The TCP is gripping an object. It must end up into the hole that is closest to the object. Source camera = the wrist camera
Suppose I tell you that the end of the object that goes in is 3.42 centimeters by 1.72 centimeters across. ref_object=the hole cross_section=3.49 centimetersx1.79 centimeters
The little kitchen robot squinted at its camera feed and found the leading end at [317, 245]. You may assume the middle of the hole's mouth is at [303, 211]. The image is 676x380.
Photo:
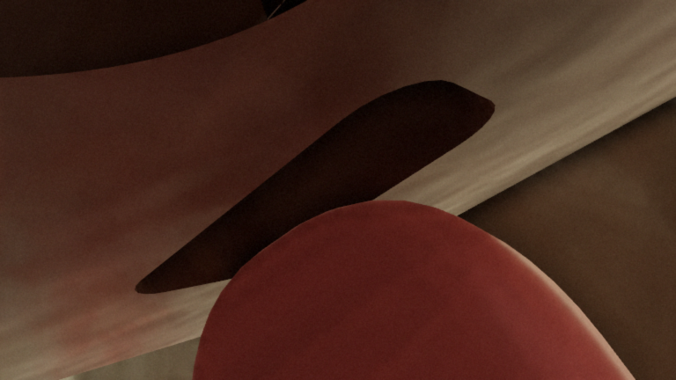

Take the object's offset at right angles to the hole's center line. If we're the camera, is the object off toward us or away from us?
away from us
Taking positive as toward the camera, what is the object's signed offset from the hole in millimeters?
-6 mm
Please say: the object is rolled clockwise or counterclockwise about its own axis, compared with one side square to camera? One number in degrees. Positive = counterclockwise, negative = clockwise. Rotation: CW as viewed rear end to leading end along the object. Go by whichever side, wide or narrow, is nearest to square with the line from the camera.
28
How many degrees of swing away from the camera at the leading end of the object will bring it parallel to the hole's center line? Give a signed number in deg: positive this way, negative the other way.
-10
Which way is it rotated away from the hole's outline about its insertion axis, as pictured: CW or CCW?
CW
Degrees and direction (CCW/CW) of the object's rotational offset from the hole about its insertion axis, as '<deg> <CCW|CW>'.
10 CW
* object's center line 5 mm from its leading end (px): [336, 291]
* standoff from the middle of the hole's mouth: 2 mm
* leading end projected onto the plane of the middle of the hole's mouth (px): [310, 226]
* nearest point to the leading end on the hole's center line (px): [312, 231]
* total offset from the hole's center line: 6 mm
